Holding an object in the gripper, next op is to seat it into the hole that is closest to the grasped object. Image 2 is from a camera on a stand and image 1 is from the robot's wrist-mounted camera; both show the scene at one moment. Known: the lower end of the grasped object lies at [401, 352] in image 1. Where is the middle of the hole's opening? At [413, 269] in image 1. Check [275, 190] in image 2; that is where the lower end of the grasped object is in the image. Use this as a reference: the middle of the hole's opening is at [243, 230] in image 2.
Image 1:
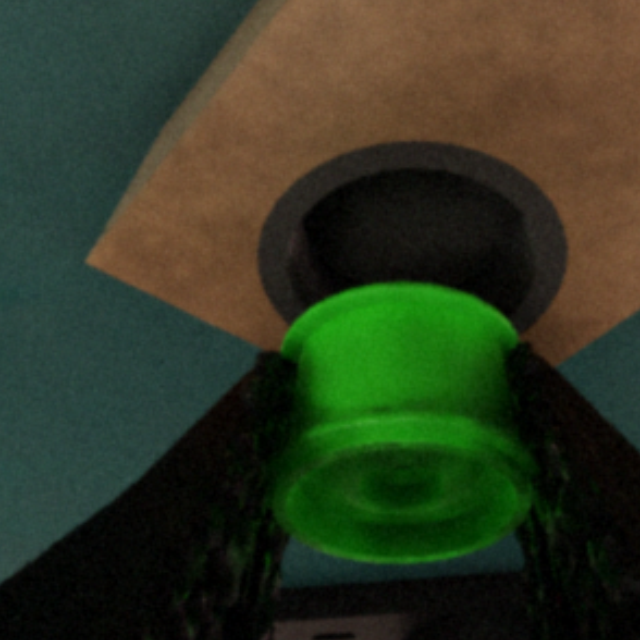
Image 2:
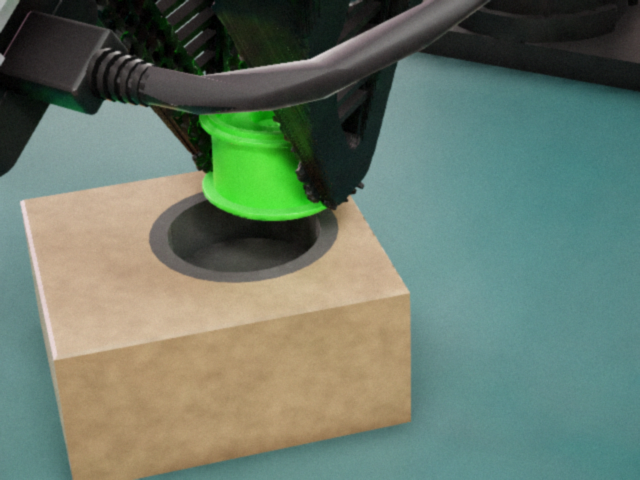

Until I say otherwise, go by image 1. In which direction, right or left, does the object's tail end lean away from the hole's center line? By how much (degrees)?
0°
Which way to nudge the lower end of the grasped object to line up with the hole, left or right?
right
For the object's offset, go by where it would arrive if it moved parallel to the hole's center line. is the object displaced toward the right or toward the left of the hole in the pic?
toward the left
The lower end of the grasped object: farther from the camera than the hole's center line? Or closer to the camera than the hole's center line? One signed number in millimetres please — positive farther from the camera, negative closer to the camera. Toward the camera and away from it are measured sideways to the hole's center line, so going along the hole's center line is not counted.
+10.7
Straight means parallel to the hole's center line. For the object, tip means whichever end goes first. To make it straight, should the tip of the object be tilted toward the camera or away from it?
The tip should be tilted 3° away from the camera.
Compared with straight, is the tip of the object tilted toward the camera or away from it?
The tip is tilted 3° toward the camera.
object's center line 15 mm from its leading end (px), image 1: [402, 453]
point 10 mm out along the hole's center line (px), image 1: [414, 323]
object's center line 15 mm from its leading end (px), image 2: [273, 133]
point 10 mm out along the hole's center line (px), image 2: [241, 193]
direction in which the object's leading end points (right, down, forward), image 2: [0.01, 0.88, 0.48]
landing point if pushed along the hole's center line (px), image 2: [276, 212]
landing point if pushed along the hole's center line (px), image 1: [401, 320]
